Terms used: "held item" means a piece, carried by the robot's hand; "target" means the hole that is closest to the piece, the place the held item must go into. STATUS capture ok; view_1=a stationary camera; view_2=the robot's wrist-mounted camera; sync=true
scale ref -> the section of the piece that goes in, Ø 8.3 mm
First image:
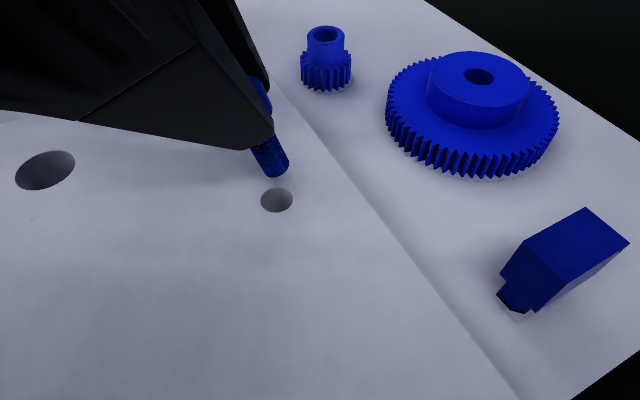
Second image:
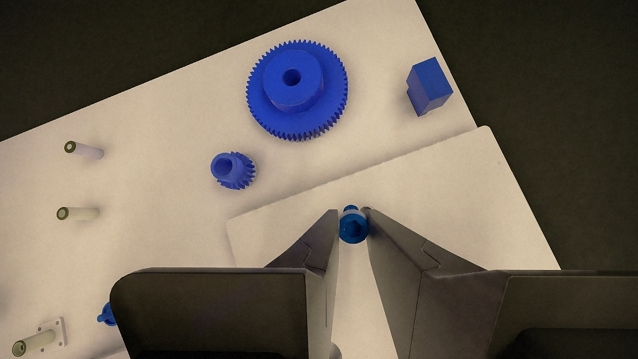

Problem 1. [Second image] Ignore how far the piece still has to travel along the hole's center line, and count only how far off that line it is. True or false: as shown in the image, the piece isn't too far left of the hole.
False
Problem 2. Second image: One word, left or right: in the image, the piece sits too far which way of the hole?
left
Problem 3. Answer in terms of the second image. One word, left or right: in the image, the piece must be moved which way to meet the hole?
right
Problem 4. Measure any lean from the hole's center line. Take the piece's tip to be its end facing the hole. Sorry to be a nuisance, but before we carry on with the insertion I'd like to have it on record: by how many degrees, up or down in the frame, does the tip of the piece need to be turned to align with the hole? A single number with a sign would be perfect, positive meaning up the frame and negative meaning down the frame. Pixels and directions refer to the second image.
-15°
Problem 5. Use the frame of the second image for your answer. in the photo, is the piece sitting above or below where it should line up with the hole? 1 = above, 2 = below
1
